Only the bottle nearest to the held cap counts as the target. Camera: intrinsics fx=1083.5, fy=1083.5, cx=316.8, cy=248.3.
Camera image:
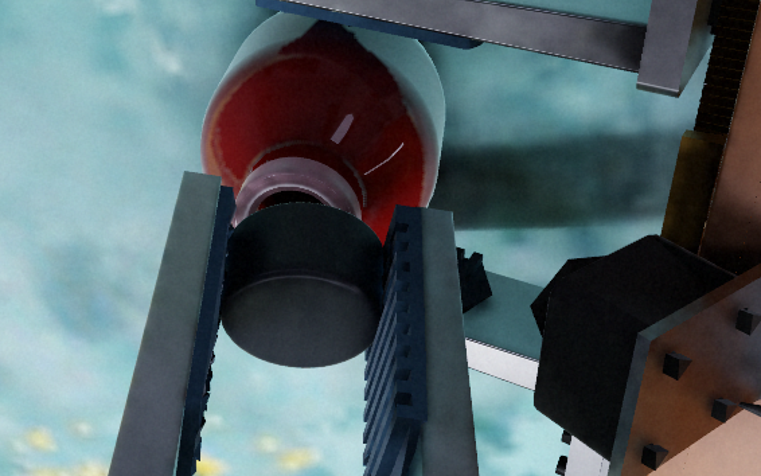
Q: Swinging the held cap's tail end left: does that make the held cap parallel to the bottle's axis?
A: yes
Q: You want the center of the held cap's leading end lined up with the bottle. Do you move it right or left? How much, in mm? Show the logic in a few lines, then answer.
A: Leading end at (305, 256), bottle at (294, 230)
Gap along the axis ≈ 7.5 mm
Pushed straight on, it lands at (312, 232)
Its miss has a component of 18.2 px right
Scale that way ≈ 5.93 px/mm
Offset = 18.2 / 5.93 = 3.1 mm
Final answer: left, 3.1 mm
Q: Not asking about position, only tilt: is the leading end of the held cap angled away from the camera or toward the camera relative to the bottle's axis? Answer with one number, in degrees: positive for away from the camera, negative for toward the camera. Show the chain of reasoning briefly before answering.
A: Leading end at (305, 256)
10 mm back along its center line: (301, 304)
If it were straight, that would be at (294, 291)
The difference has a component of 12.0 px away from the camera
At about 5.15 px/mm, that's 12.0 / 5.15 = 2.3 mm
Its tail end leans asin(2.3 / 10) = 13° that way, so its leading end points toward the camera
Final answer: -13
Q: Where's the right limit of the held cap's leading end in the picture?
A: (382, 270)
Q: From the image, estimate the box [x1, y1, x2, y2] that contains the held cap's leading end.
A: [226, 201, 384, 306]
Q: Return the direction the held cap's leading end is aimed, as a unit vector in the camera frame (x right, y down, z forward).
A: [0.05, -0.75, 0.66]
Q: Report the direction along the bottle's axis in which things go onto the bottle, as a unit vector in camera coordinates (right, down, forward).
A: [0.16, -0.53, 0.83]
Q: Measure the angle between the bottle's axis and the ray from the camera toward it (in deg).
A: 33 deg
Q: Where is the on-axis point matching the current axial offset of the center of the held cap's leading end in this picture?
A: (286, 254)
